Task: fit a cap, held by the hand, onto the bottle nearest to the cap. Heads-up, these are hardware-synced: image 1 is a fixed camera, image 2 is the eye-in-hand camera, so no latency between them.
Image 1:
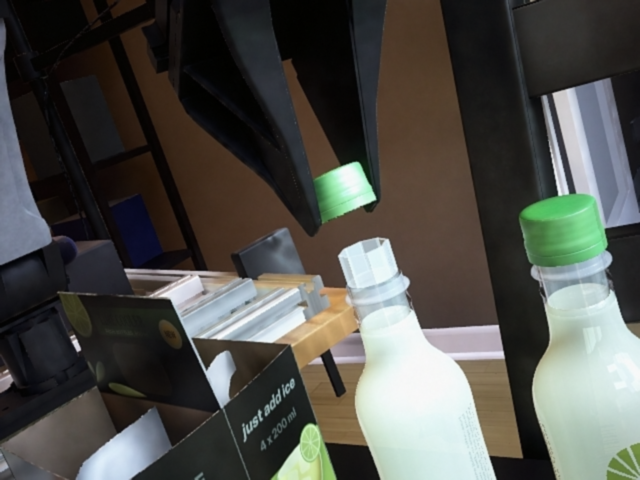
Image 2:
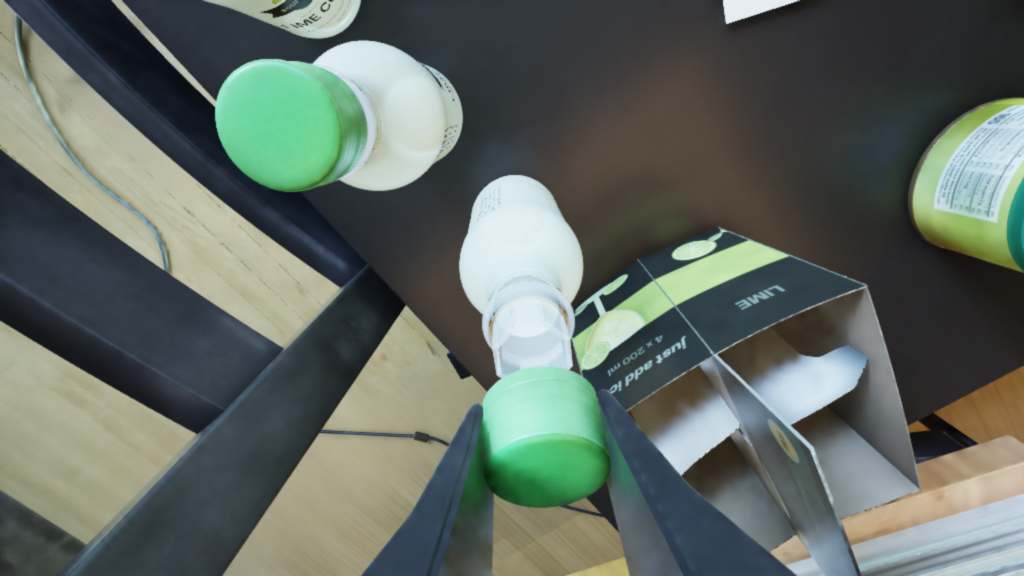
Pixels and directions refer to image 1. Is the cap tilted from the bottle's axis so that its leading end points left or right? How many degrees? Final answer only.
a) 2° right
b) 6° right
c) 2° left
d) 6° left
b

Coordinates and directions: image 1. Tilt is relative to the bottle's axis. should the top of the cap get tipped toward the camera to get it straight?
yes

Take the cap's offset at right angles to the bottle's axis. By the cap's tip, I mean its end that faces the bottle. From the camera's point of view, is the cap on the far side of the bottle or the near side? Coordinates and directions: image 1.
The far side

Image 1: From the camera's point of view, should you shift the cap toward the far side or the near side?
The near side
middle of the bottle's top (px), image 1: [363, 247]
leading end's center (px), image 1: [346, 212]
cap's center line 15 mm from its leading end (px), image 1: [331, 177]
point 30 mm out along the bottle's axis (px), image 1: [339, 174]
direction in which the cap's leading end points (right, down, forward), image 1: [0.40, 0.92, 0.02]
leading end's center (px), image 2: [539, 407]
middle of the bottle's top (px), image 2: [532, 356]
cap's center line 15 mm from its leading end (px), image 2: [547, 467]
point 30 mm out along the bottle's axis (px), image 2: [543, 438]
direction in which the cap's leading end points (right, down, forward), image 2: [-0.05, -0.57, 0.82]
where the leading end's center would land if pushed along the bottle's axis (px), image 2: [535, 372]
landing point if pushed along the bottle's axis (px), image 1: [357, 246]

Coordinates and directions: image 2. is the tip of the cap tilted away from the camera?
no
